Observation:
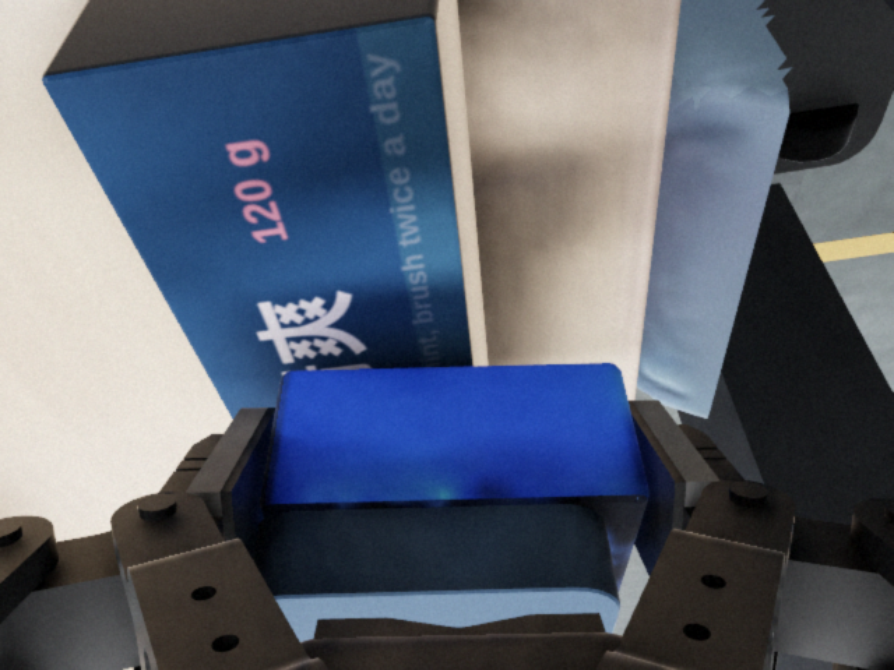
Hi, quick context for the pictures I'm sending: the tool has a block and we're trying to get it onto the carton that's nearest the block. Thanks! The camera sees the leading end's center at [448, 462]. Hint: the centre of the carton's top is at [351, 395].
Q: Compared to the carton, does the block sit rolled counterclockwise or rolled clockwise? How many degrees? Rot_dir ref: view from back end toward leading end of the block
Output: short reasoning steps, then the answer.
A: Across its leading end, its midline runs from [297, 466] to [599, 458]
Matched to the carton, that would run from [299, 474] to [600, 451]
So it's rolled about 5° clockwise
=> clockwise, 5 degrees
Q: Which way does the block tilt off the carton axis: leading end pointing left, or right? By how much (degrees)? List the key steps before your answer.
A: Leading end at [448, 462]
30 mm back along its center line: [452, 594]
If it were straight, that would be at [463, 600]
The difference has a component of 11.1 px left
At about 5.27 px/mm, that's 11.1 / 5.27 = 2.1 mm
Its back end leans asin(2.1 / 30) = 4° that way, so its leading end points right
=> right, 4 degrees
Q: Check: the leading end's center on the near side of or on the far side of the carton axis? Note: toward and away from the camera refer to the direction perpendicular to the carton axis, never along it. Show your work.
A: Leading end at [448, 462], carton at [351, 395]
Gap along the axis ≈ 10.4 mm
Pushed straight on, it lands at [444, 421]
Its miss has a component of 32.5 px to the far side
Scale that way ≈ 2.59 px/mm
Offset = 32.5 / 2.59 = 12.5 mm
=> far side
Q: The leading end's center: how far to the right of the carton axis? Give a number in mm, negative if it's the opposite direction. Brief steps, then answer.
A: Leading end at [448, 462], carton at [351, 395]
Gap along the axis ≈ 10.4 mm
Pushed straight on, it lands at [444, 421]
Its miss has a component of 90.9 px right
Scale that way ≈ 4.65 px/mm
Offset = 90.9 / 4.65 = 19.5 mm
=> 19.5
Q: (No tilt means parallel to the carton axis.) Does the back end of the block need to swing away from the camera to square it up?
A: Yes
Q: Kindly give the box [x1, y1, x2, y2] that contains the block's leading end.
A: [272, 359, 620, 542]
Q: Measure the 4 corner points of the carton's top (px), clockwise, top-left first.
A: [30, 70], [438, 15], [496, 542], [312, 566]
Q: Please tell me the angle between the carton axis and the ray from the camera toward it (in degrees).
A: 55 degrees
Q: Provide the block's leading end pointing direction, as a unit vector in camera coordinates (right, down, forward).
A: [-0.02, -0.71, 0.70]
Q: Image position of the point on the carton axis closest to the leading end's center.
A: [352, 438]
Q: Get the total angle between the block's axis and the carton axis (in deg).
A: 7 degrees
